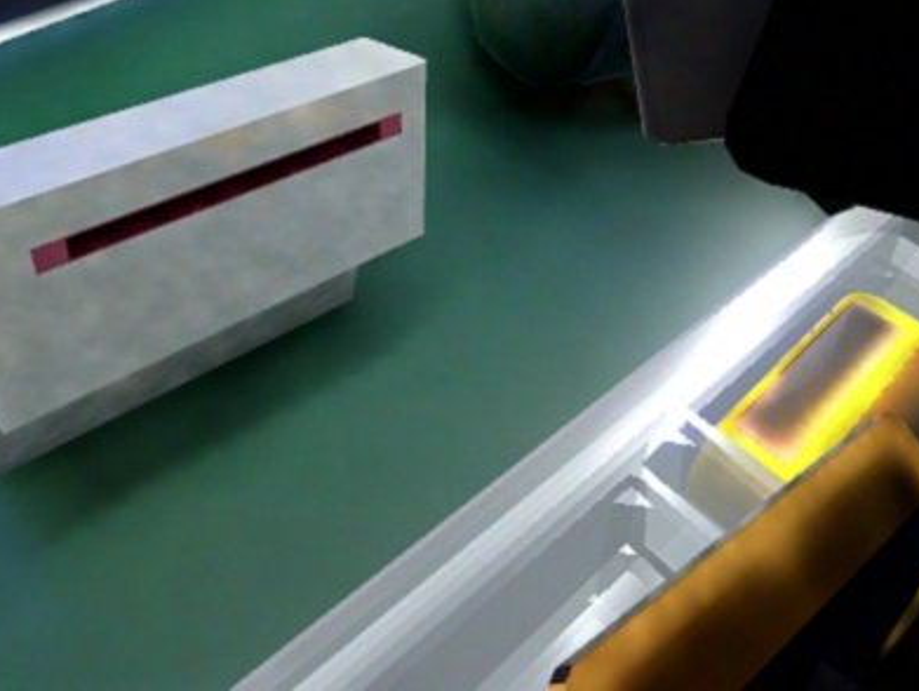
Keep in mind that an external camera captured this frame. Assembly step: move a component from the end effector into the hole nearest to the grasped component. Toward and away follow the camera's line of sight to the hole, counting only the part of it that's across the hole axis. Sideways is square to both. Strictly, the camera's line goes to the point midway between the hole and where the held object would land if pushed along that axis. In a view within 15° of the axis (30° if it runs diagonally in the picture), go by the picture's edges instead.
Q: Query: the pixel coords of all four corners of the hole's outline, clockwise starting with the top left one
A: [64, 238], [380, 121], [380, 139], [69, 260]
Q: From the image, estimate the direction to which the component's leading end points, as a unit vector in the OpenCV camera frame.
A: [-0.46, -0.84, 0.29]
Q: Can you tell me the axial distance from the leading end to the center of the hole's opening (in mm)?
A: 82
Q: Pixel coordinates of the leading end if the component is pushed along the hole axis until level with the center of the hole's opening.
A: [239, 188]
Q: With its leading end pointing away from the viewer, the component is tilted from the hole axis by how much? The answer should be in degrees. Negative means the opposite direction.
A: -24
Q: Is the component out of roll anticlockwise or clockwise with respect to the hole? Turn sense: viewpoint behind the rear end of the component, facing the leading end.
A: clockwise
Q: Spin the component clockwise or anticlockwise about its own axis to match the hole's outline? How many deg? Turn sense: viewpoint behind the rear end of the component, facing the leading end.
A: 7 deg anticlockwise
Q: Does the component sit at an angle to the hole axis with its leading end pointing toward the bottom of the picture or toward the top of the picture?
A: up
